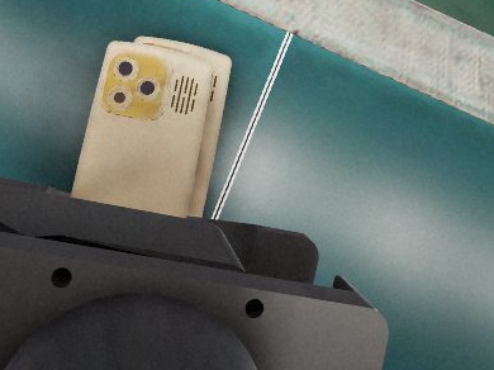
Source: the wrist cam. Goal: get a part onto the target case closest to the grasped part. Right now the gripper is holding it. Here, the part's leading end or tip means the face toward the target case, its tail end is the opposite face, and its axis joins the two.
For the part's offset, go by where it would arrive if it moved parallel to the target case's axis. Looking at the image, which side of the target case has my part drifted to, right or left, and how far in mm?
Left, 10.3 mm

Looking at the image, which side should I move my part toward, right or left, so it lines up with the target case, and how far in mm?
Right, 10.3 mm

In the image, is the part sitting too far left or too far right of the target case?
Left

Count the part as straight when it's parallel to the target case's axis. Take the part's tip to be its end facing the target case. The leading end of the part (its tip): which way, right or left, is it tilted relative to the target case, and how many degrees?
Left, 4°

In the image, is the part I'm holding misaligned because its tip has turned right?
No

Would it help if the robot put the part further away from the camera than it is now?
No
